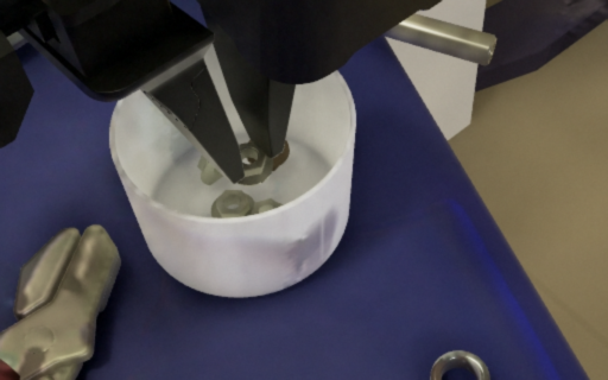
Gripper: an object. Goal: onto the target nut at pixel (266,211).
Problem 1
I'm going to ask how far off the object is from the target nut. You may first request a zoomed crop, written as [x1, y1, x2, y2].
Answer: [190, 100, 310, 220]
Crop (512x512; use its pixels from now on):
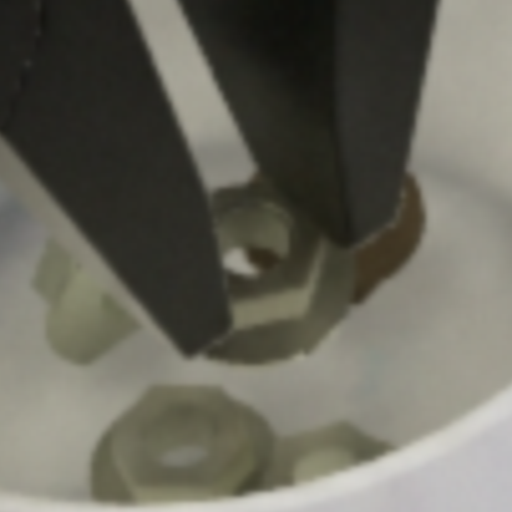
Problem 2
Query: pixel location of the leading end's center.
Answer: (251, 279)
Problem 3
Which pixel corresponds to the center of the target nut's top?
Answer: (327, 476)
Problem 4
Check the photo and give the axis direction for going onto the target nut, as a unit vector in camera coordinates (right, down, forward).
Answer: [0.05, 0.57, 0.82]
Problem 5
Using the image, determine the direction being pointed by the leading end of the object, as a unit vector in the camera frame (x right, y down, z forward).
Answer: [-0.04, 0.47, 0.88]
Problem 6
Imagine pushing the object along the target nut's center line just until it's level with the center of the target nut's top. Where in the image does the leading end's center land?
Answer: (275, 435)
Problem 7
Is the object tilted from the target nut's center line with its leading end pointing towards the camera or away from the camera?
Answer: away
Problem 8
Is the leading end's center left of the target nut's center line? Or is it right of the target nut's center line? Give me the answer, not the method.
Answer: left
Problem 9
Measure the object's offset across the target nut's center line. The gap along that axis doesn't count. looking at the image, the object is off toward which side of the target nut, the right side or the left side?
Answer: the left side
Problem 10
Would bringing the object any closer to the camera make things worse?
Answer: No
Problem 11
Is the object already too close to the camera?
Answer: No
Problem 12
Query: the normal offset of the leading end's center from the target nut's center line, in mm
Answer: 5.2 mm
